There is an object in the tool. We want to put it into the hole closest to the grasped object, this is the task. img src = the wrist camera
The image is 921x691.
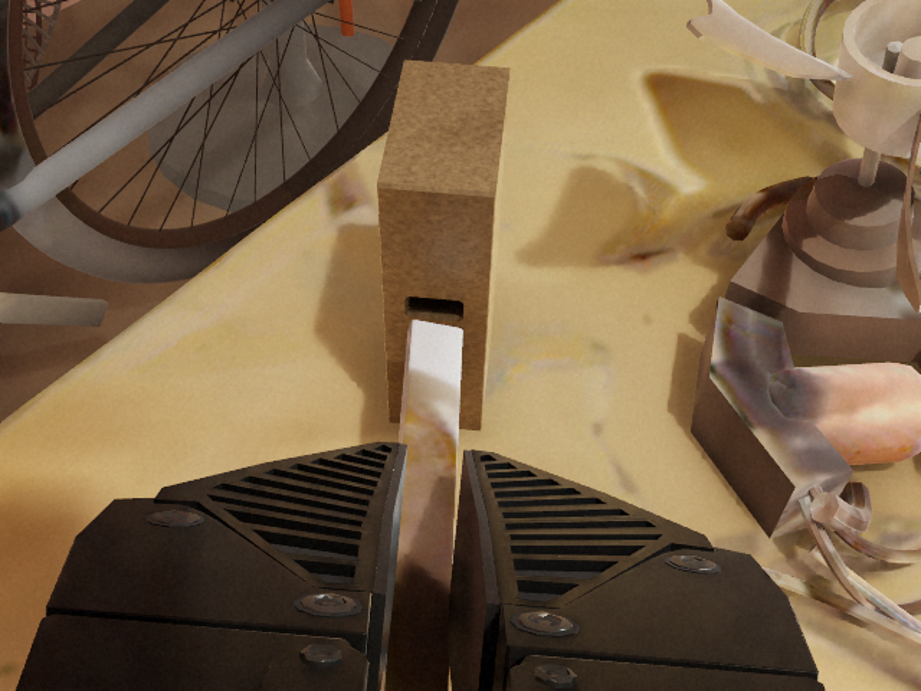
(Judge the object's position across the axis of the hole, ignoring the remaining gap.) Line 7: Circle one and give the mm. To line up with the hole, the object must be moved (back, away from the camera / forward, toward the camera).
Back, away from the camera, 2.3 mm

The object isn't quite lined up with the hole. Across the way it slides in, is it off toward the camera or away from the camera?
toward

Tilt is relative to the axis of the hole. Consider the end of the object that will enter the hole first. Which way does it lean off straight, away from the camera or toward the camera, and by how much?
Toward the camera, 2°

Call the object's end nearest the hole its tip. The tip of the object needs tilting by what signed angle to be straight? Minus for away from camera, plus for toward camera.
-2°

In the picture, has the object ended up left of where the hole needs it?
No

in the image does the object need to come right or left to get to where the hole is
left

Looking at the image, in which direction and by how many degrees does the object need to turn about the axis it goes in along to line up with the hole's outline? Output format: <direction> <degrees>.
counterclockwise 13

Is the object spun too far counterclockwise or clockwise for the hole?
Clockwise

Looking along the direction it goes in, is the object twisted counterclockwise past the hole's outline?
No.

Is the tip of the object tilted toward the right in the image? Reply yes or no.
no

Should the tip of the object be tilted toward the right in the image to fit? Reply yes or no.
yes

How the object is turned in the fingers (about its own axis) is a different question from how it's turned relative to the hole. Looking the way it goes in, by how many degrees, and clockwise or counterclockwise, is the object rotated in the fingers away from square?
It's rotated 9° clockwise away from square.
